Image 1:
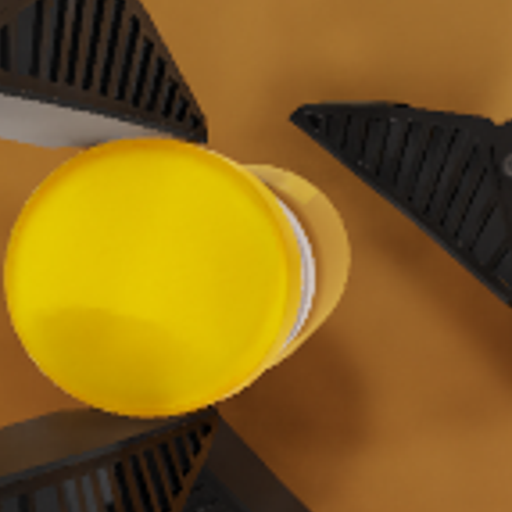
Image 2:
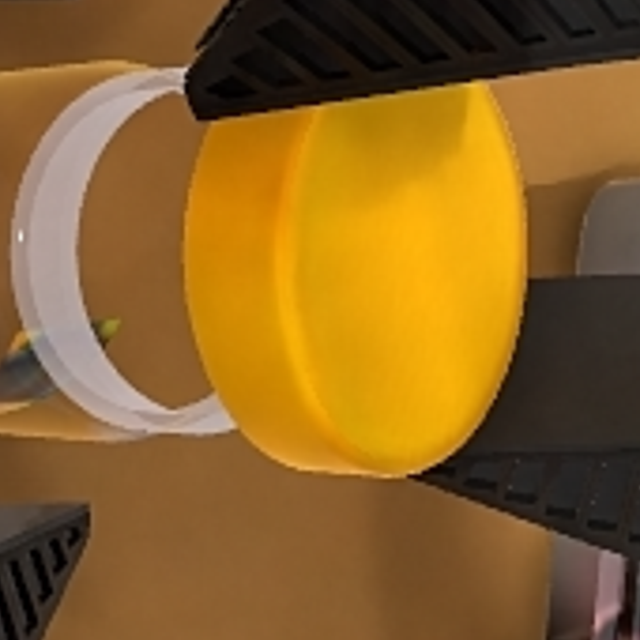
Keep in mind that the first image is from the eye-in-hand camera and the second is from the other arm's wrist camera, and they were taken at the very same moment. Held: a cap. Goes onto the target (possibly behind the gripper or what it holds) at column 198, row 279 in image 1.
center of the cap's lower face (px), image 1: x=169, y=277
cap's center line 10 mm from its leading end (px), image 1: x=149, y=277
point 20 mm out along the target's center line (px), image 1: x=171, y=289
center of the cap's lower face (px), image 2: x=326, y=249
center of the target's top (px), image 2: x=213, y=249
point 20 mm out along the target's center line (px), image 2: x=354, y=247
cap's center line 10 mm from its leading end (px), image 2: x=407, y=249
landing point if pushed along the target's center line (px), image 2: x=229, y=250
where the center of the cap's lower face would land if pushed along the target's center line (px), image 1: x=188, y=270
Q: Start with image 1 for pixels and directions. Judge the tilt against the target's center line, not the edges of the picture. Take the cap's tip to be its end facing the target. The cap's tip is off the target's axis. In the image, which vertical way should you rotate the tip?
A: Up
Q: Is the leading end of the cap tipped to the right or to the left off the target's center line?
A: right
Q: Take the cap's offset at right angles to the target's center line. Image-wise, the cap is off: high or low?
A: High
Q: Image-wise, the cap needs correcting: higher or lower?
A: Lower
